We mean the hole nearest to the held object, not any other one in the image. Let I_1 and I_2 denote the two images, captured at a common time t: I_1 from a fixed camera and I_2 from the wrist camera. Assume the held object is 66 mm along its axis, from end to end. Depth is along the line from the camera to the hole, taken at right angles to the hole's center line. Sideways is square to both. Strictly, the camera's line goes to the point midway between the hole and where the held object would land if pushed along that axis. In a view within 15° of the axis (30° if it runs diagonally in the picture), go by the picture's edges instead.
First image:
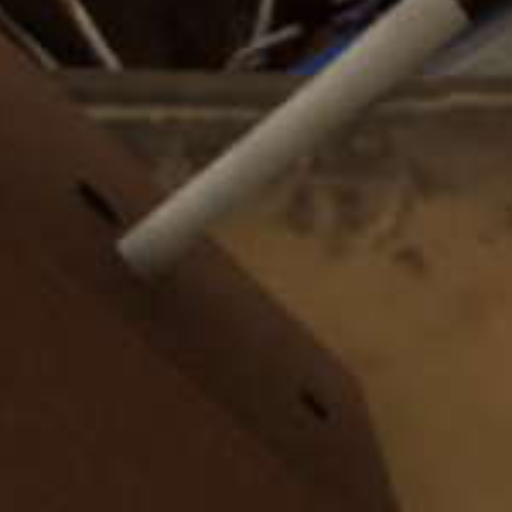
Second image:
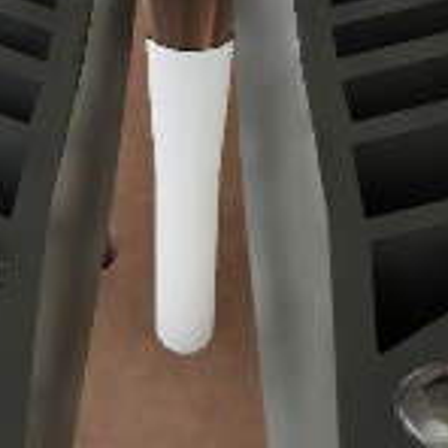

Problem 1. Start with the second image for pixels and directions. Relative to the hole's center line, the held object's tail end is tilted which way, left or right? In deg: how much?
2 deg right
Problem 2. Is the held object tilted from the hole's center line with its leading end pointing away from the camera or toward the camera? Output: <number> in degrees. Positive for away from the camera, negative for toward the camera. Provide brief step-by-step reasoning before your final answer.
If it were straight, the held object would be seen about 21° from end-on
It's seen about 29° from end-on
Its tail end leans 29 - 21 = 8° away from the camera, so its leading end points toward the camera
So: -8
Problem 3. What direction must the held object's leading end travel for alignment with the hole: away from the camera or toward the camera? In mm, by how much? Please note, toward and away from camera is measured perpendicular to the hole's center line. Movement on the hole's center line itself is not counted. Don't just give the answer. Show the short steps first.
The second image: leading end at (184, 329), hole at (82, 244)
The first image: leading end at (131, 262), hole at (98, 204)
Let g be the gap along the axis, d the offset away from the second image's camera, and s the offset to the right in the second image
s ≈ 7.8 mm
In the second image it looks -7.8 mm out along the axis: 0.4 g + 0.91 d - 0.05 s = -7.8
In the first image it looks -1.6 mm out along the axis: 0.96 g + 0.26 d - 0.05 s = -1.6
Solving: g = 1.1 mm, d = -8.6 mm
So: 8.6 mm away
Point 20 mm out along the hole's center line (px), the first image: (237, 72)
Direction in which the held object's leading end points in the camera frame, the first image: [-0.79, 0.61, 0.11]
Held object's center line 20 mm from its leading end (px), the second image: (186, 195)
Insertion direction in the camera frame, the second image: [0.04, 0.53, 0.85]
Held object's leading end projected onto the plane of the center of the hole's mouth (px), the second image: (184, 334)
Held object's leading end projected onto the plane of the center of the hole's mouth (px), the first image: (124, 269)
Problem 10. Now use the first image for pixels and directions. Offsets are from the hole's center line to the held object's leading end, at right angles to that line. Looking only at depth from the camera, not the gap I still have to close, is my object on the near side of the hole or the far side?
It's on the near side.
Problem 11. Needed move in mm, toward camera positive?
-9.7 mm
